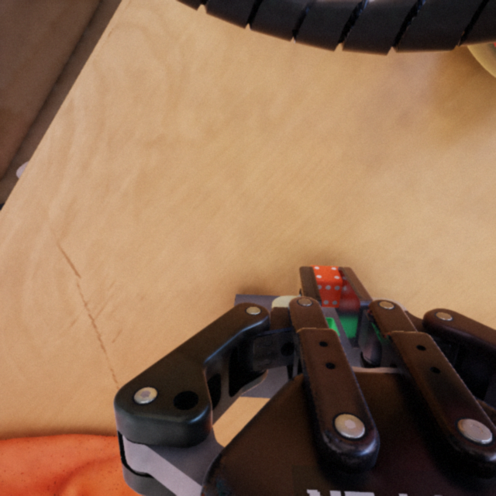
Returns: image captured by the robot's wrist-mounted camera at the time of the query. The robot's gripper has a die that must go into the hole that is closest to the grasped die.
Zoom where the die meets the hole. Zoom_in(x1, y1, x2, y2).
zoom_in(260, 250, 360, 350)
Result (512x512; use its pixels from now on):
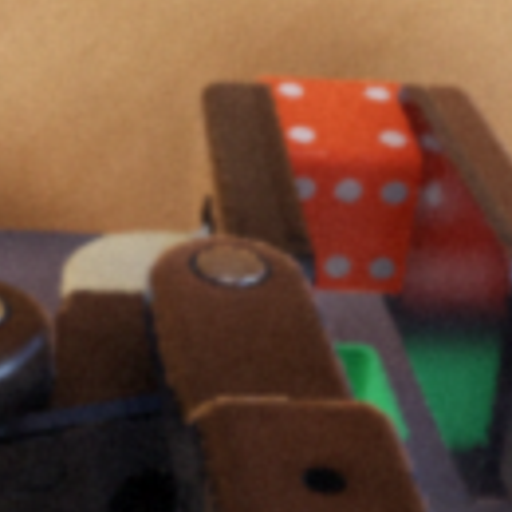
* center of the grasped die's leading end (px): [321, 250]
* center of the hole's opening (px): [302, 387]
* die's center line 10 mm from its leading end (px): [333, 162]
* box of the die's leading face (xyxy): [235, 203, 415, 301]
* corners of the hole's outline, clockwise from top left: [211, 341], [368, 348], [401, 438], [229, 430]
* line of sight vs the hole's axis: 59 degrees
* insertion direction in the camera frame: [-0.03, 0.94, 0.33]
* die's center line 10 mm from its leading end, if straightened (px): [332, 156]
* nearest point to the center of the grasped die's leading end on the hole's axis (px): [315, 271]
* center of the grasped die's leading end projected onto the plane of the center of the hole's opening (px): [308, 364]
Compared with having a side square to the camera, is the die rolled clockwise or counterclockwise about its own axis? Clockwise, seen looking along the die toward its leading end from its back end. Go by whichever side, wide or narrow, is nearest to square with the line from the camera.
counterclockwise
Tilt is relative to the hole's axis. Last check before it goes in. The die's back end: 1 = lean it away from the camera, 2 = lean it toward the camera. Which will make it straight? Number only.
1
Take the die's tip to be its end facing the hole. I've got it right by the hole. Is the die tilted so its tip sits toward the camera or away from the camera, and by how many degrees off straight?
Tip away from the camera, 7°
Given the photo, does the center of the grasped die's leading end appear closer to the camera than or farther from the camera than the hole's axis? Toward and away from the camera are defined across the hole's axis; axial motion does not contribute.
farther
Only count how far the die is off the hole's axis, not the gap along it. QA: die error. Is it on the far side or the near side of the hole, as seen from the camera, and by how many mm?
Far side, 4.5 mm
